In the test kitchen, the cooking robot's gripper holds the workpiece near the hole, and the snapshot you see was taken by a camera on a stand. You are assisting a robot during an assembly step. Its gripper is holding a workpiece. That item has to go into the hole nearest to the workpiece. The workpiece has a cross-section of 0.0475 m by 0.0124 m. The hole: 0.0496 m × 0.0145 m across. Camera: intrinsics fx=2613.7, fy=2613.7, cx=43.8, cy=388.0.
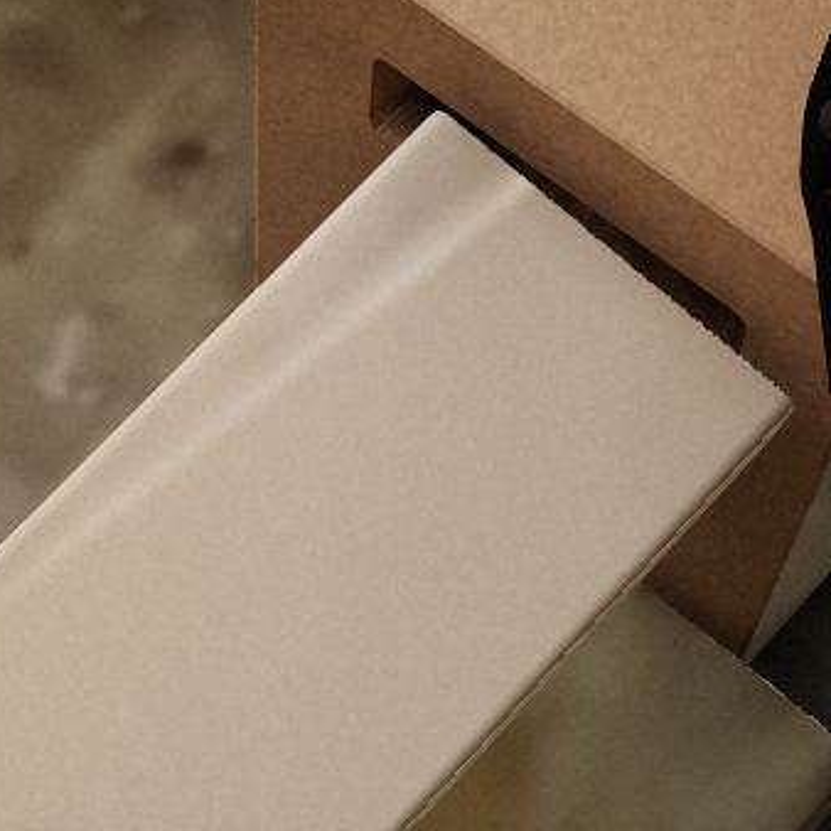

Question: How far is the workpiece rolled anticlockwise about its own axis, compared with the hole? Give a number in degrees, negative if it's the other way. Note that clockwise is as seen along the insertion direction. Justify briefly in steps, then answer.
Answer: Across its leading end, its midline runs from (430, 129) to (784, 422)
Matched to the hole, that would run from (428, 144) to (790, 410)
So it's rolled about 8° clockwise
Answer: -8
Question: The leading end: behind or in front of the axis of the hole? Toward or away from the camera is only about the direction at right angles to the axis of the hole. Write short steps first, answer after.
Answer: Leading end at (603, 273), hole at (548, 219)
Gap along the axis ≈ 3.0 mm
Pushed straight in, it lands at (621, 254)
Its miss has a component of 25.1 px toward the viewer
Scale that way ≈ 4.45 px/mm
Offset = 25.1 / 4.45 = 5.6 mm
Answer: in front
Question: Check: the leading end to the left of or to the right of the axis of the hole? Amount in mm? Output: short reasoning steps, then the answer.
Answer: Leading end at (603, 273), hole at (548, 219)
Gap along the axis ≈ 3.0 mm
Pushed straight in, it lands at (621, 254)
Its miss has a component of 76.7 px to the right
Scale that way ≈ 9.56 px/mm
Offset = 76.7 / 9.56 = 8.0 mm
Answer: 8.0 mm right
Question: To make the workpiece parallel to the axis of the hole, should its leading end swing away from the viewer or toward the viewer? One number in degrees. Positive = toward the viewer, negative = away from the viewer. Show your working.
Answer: Leading end at (603, 273)
50 mm back along its center line: (278, 611)
If it were straight, that would be at (280, 601)
The difference has a component of 9.6 px away from the viewer
At about 2.99 px/mm, that's 9.6 / 2.99 = 3.2 mm
Its back end leans asin(3.2 / 50) = 4° that way, so its leading end points toward the viewer
Answer: -4
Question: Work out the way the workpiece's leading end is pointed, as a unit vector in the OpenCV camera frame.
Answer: [0.69, -0.68, 0.23]
